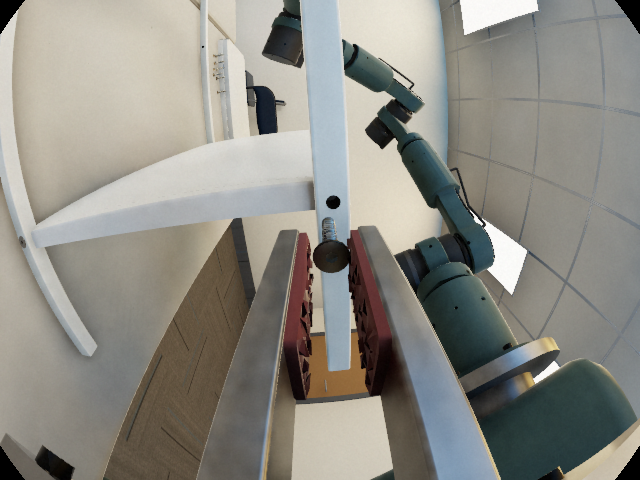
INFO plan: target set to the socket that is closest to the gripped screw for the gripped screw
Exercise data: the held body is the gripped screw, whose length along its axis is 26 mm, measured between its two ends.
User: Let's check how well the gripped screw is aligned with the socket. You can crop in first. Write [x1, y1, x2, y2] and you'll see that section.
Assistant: [250, 170, 360, 280]
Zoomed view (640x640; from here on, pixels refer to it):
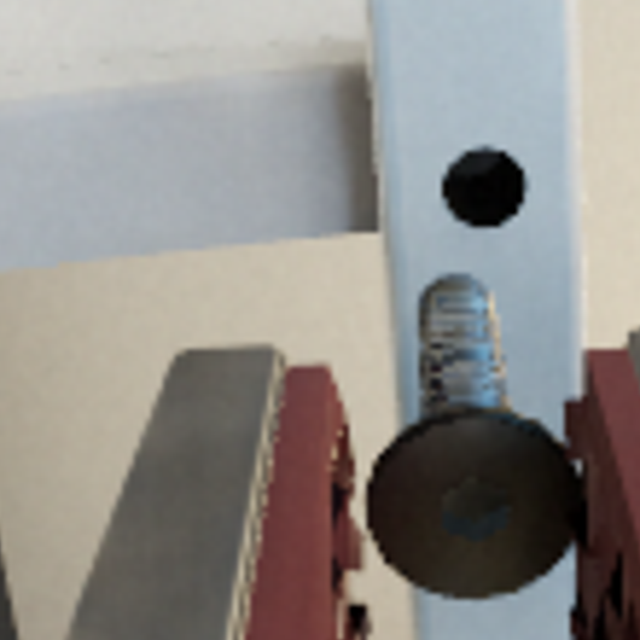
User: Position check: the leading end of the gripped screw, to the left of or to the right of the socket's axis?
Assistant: Left
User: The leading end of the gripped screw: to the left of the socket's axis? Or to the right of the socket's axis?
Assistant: Left
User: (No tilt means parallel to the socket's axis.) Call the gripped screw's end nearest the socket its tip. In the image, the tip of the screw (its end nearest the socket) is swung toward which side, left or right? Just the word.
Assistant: right
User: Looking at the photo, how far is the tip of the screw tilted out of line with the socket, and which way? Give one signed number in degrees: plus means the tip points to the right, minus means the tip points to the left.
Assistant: 3°
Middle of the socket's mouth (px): [484, 188]
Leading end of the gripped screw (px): [455, 306]
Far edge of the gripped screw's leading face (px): [465, 340]
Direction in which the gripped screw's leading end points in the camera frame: [-0.01, -0.43, 0.90]
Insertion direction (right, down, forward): [-0.07, -0.45, 0.89]
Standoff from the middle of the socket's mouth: 20.5 mm
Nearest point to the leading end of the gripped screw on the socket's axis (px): [521, 292]
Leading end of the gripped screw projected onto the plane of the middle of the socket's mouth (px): [428, 199]
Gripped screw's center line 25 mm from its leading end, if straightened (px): [505, 511]
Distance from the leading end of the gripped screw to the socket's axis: 4.2 mm
